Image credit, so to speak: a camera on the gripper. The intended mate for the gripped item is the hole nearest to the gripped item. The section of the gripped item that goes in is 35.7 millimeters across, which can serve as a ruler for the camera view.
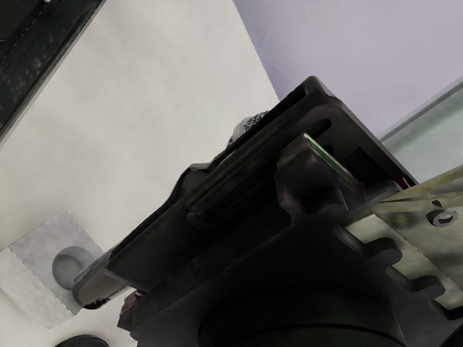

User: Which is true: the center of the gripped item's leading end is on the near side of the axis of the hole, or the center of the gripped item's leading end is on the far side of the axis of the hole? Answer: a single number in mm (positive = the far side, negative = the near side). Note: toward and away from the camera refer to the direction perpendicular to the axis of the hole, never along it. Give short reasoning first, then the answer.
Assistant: Leading end at (92, 288), hole at (75, 268)
Gap along the axis ≈ 4.6 mm
Pushed straight in, it lands at (89, 290)
Its miss has a component of 0.9 px to the far side
Scale that way ≈ 1.14 px/mm
Offset = 0.9 / 1.14 = 0.8 mm
Answer: 0.8
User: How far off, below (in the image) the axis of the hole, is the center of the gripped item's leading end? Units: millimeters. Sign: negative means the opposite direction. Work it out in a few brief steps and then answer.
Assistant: Leading end at (92, 288), hole at (75, 268)
Gap along the axis ≈ 4.6 mm
Pushed straight in, it lands at (89, 290)
Its miss has a component of 26.2 px toward the bottom of the picture
Scale that way ≈ 1.15 px/mm
Offset = 26.2 / 1.15 = 22.8 mm
Answer: 22.8
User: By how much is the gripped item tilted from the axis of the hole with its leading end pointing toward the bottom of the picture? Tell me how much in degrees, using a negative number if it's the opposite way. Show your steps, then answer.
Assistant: Leading end at (92, 288)
20 mm back along its center line: (102, 281)
If it were straight, that would be at (104, 281)
The difference has a component of 1.3 px toward the top of the picture
At about 1.21 px/mm, that's 1.3 / 1.21 = 1.1 mm
Its back end leans asin(1.1 / 20) = 3° that way, so its leading end points toward the bottom of the picture
Answer: 3
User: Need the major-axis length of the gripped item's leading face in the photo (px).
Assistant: 42
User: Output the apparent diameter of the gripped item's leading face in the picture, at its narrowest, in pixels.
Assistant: 40
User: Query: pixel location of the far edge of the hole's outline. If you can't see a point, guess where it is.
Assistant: (94, 257)
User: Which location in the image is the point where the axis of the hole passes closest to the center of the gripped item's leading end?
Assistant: (78, 266)
